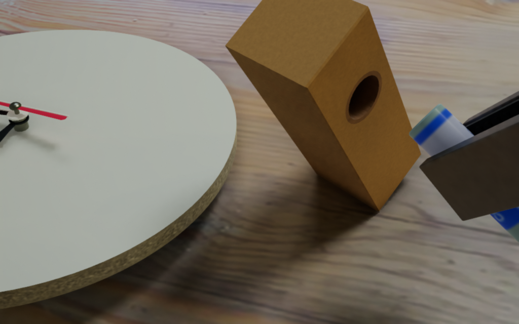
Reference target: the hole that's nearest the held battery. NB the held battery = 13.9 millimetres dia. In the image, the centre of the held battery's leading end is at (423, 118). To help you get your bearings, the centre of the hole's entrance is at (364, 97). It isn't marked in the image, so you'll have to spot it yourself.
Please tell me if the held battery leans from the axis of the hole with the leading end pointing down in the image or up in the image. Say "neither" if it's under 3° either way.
up

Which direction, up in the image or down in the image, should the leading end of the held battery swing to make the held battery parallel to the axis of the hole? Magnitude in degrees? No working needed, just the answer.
18° down

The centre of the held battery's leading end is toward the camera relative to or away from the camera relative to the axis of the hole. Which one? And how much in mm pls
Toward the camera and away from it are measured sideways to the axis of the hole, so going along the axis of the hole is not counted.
2.5 mm toward

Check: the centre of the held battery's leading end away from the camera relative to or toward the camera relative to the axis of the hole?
toward

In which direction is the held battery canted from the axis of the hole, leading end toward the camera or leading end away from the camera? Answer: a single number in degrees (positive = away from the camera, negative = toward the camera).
-21

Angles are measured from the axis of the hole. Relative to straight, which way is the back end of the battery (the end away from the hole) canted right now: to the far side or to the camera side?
Far side

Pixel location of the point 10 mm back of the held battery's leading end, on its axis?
(446, 140)

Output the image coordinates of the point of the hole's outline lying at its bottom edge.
(352, 119)

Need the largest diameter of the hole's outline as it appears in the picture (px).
49

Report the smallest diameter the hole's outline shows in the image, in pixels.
23

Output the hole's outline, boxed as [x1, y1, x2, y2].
[348, 75, 379, 119]

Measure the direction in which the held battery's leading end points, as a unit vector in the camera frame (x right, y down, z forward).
[-0.68, -0.71, 0.16]

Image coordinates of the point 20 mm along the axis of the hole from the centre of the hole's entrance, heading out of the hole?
(412, 121)

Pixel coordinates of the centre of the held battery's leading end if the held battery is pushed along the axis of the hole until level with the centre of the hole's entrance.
(364, 89)

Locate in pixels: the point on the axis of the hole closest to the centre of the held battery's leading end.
(422, 126)
